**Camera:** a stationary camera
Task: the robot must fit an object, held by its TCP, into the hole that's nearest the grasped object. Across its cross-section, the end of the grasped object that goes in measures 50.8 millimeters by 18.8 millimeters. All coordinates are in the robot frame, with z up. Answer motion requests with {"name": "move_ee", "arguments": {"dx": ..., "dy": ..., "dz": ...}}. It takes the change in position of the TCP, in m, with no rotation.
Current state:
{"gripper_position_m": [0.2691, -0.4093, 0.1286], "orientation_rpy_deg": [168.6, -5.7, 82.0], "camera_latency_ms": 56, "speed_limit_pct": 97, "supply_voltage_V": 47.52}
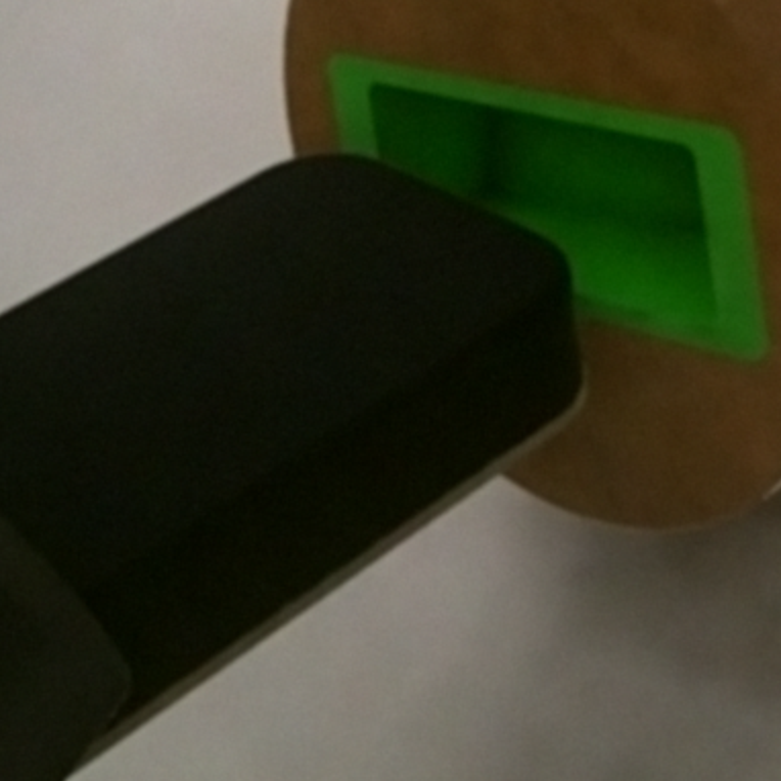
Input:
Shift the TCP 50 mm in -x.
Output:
{"name": "move_ee", "arguments": {"dx": -0.0500, "dy": 0.0000, "dz": 0.0000}}

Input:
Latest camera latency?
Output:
56 ms
